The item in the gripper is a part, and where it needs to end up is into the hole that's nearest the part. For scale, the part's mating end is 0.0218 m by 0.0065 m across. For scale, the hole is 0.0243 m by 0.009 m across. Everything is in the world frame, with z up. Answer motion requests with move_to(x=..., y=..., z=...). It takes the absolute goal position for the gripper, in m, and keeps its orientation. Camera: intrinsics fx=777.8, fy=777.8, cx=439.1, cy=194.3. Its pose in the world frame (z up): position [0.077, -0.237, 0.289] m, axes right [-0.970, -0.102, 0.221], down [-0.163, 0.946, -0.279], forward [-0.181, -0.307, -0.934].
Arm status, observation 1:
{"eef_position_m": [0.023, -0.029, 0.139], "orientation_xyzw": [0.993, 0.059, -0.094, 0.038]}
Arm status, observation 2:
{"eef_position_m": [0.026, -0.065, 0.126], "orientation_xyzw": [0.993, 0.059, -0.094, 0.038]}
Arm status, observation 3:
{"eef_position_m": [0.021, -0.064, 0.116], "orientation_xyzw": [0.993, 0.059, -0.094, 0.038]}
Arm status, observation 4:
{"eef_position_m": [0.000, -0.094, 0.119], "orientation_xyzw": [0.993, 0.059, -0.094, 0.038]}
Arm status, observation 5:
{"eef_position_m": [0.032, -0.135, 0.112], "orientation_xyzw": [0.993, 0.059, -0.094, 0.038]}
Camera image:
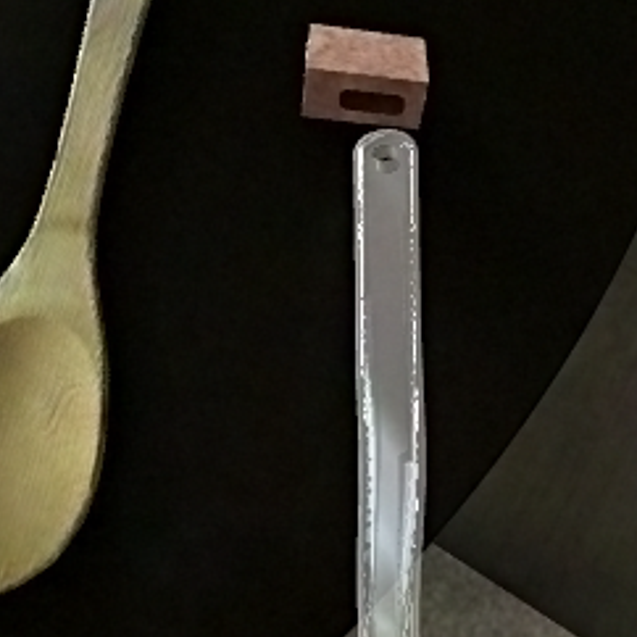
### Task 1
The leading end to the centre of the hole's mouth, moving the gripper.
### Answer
move_to(x=0.037, y=-0.150, z=0.102)
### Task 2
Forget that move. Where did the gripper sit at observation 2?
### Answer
[0.026, -0.065, 0.126]
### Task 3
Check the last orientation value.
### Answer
[0.993, 0.059, -0.094, 0.038]
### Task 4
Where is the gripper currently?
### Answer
[0.032, -0.135, 0.112]
